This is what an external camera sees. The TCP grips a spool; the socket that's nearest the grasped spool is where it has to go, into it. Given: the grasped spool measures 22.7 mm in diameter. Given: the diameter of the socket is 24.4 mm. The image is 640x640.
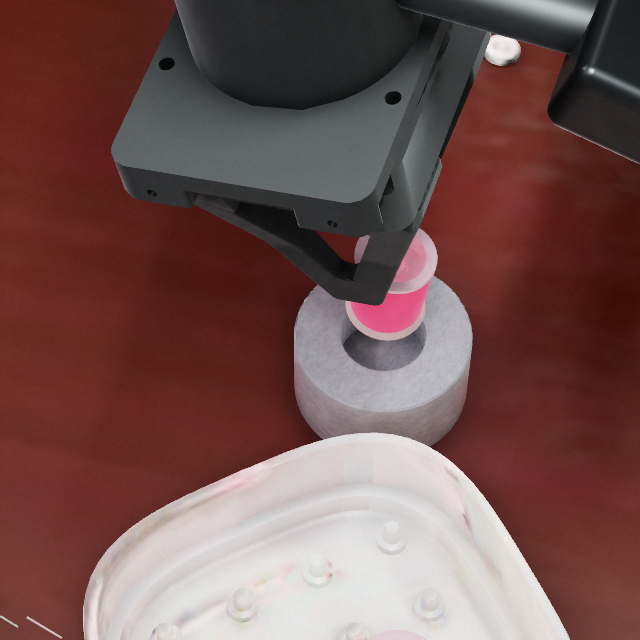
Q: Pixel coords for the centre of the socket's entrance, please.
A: (383, 334)
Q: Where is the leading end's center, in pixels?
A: (385, 306)
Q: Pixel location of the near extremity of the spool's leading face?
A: (383, 341)
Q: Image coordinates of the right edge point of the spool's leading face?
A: (425, 310)
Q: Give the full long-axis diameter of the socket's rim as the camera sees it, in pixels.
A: 86
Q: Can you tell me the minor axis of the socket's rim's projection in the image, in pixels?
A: 72
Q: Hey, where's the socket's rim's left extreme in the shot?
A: (340, 331)
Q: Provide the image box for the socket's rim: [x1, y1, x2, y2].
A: [340, 298, 426, 370]
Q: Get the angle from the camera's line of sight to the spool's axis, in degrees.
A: 31
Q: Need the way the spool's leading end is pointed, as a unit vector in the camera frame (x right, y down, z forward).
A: [-0.08, 0.49, 0.87]
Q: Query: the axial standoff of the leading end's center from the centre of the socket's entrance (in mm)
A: 6.3
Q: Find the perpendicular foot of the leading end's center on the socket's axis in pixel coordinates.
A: (383, 322)
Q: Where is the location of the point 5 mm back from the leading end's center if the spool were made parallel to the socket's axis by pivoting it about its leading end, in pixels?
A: (385, 296)
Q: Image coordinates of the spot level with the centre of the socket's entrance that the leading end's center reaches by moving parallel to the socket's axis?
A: (384, 318)
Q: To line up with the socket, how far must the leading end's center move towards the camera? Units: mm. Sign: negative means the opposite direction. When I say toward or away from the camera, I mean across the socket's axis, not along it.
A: 5.3
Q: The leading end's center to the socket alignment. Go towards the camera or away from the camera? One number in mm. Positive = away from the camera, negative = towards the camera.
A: -5.3
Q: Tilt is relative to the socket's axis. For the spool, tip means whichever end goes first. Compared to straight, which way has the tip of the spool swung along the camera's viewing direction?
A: Away from the camera
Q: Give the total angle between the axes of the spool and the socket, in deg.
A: 5
